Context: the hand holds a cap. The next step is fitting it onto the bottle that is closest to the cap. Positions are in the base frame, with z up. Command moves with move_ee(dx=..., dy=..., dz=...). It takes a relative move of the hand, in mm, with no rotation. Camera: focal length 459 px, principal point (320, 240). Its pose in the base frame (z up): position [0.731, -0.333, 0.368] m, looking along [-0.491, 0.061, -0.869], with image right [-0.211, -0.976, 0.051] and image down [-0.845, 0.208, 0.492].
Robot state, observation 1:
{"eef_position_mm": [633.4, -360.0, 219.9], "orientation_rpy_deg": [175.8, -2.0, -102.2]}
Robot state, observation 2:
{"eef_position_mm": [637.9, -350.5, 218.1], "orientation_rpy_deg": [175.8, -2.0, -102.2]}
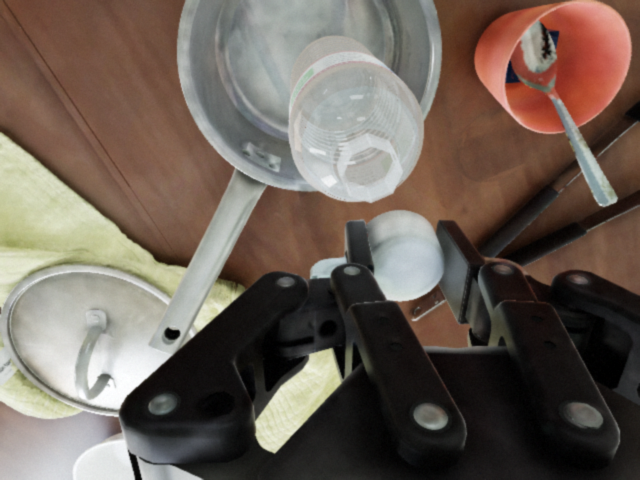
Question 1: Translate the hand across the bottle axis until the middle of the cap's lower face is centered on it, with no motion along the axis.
move_ee(dx=23.4, dy=3.4, dz=0.0)

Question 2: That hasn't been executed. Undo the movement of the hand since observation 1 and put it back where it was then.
move_ee(dx=-4.5, dy=-9.5, dz=1.8)

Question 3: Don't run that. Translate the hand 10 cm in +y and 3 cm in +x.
move_ee(dx=30.0, dy=100.0, dz=0.0)
